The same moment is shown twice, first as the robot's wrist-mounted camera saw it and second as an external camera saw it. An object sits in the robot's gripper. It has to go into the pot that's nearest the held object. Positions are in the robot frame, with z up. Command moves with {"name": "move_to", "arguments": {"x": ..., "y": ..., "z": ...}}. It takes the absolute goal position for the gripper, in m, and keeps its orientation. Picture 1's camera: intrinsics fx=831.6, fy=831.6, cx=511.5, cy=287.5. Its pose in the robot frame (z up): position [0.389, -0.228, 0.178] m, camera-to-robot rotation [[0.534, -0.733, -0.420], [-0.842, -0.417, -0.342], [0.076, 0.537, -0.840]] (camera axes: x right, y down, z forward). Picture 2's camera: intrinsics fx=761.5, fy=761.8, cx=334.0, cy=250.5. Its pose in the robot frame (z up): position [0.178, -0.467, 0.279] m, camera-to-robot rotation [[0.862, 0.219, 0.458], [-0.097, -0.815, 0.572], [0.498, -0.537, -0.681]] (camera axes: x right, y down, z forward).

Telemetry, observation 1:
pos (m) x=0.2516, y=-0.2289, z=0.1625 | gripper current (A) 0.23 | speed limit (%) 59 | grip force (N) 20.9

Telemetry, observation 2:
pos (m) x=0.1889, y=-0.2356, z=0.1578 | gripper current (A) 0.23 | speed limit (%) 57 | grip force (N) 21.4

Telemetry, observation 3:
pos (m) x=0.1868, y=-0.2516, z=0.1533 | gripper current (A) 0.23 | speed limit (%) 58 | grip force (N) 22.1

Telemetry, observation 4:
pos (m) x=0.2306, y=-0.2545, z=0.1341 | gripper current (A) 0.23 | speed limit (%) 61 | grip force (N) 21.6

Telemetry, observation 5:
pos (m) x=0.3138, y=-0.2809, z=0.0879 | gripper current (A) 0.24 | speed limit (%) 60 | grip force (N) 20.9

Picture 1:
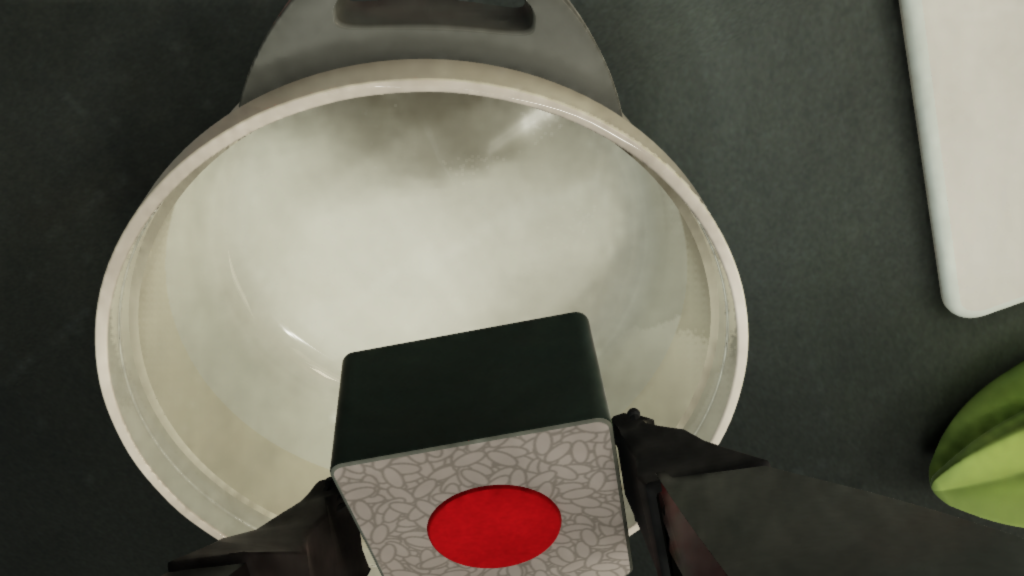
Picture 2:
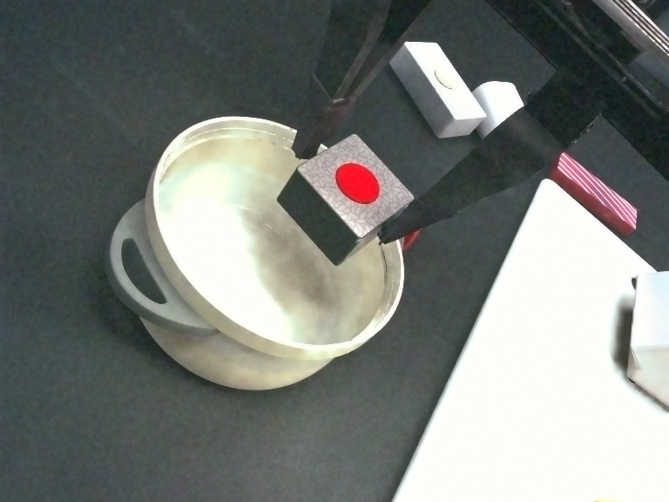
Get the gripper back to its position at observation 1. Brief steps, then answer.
Now at x=0.3138, y=-0.2809, z=0.0879
Move by x=-0.0622, y=0.0520, z=0.0746
x: 0.3138 - 0.0622 = 0.2516
y: -0.2809 + 0.0520 = -0.2289
z: 0.0879 + 0.0746 = 0.1625
Answer: {"name": "move_to", "arguments": {"x": 0.2516, "y": -0.2289, "z": 0.1625}}

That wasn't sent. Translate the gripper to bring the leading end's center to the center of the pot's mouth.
{"name": "move_to", "arguments": {"x": 0.3016, "y": -0.2781, "z": 0.0718}}
